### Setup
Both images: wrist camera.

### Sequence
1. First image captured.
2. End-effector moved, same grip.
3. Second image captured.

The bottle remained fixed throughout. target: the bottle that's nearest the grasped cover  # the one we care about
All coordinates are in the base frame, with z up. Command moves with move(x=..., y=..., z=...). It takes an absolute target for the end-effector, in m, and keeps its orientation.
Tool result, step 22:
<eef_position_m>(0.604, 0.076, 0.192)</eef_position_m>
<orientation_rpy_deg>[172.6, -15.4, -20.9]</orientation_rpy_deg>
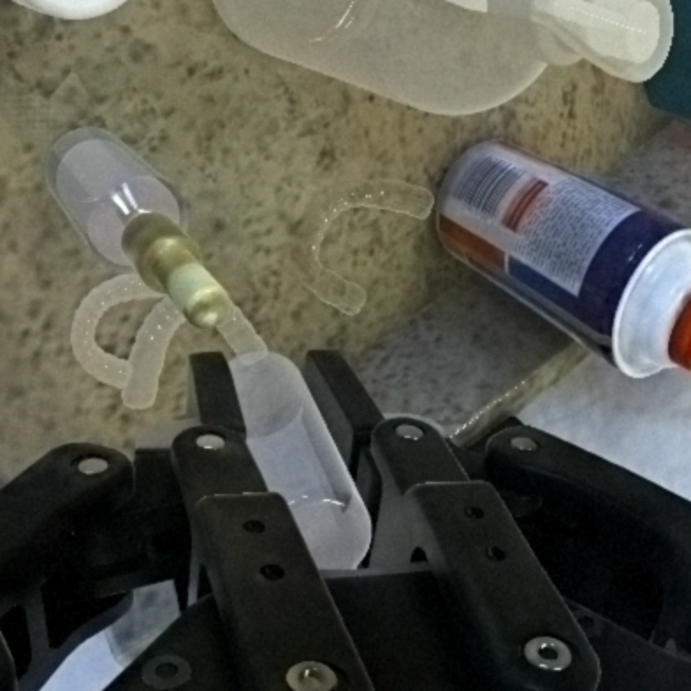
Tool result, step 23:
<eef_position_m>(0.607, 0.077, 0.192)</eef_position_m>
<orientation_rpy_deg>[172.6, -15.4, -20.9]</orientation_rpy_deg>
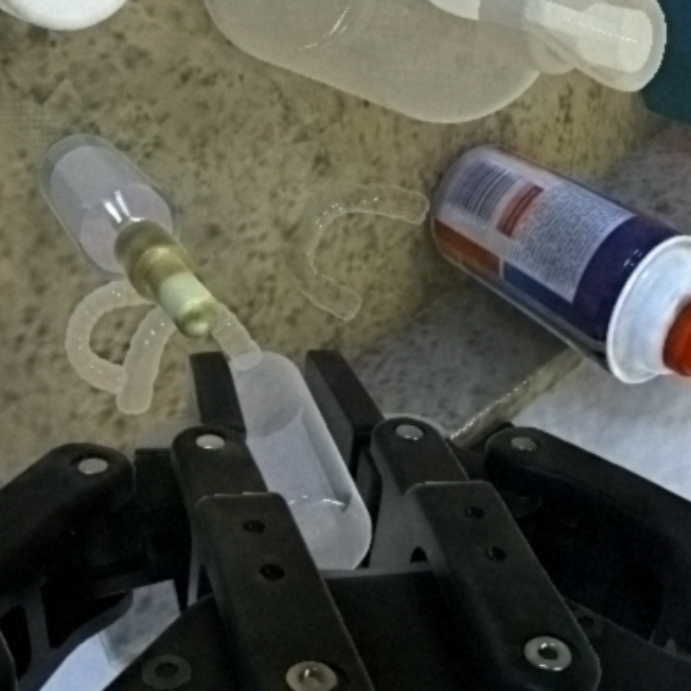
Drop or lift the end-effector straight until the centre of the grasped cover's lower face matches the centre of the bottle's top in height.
move(x=0.607, y=0.077, z=0.158)
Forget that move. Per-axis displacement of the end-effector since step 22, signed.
(0.003, 0.001, 0.000)
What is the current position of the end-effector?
(0.607, 0.077, 0.192)
